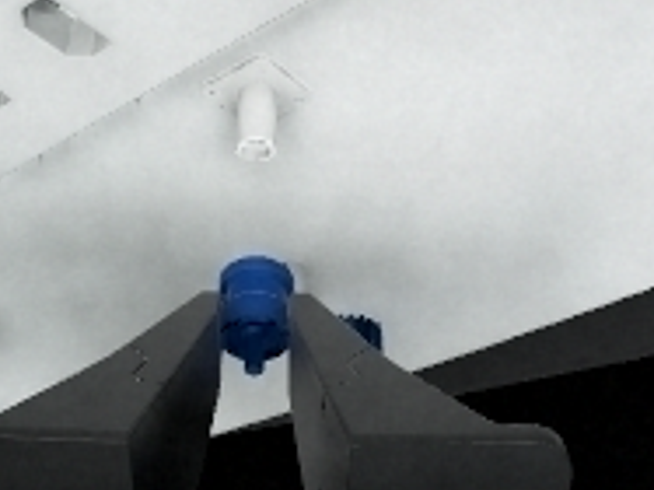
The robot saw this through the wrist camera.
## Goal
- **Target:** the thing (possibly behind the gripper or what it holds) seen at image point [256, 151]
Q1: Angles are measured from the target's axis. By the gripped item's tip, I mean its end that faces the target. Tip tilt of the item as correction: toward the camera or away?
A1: As correction, the tip should be tilted 13° toward the camera.
